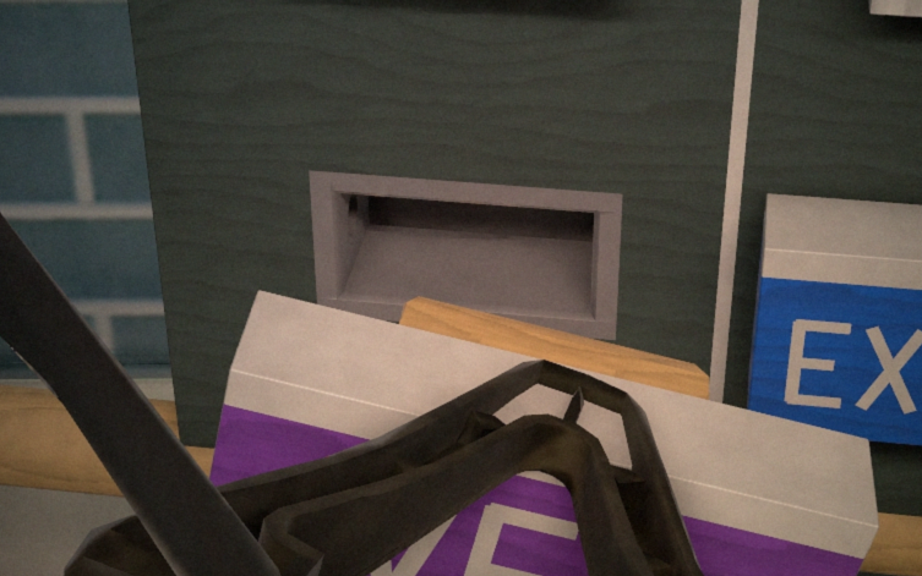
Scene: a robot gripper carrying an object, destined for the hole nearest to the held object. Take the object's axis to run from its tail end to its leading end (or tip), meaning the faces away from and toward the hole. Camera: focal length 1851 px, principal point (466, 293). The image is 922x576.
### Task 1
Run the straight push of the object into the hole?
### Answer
Not yet. Tilt the object's tail end 3 degrees to the left, pivoting on its leading end. Twist it 13 degrees anticlockwise, as seen from its tail end. Move the object 15 mm to the left and 21 mm further from the camera. Then push it straight in.

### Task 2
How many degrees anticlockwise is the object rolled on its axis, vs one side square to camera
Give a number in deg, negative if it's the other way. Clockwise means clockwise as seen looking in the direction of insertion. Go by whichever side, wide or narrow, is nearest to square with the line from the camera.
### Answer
-9
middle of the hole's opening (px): (464, 256)
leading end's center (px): (542, 375)
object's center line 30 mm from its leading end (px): (525, 525)
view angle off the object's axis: 36 degrees
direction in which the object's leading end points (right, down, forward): [0.10, -0.55, 0.83]
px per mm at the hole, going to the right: 6.2
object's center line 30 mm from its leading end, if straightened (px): (511, 525)
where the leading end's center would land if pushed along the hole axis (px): (585, 169)
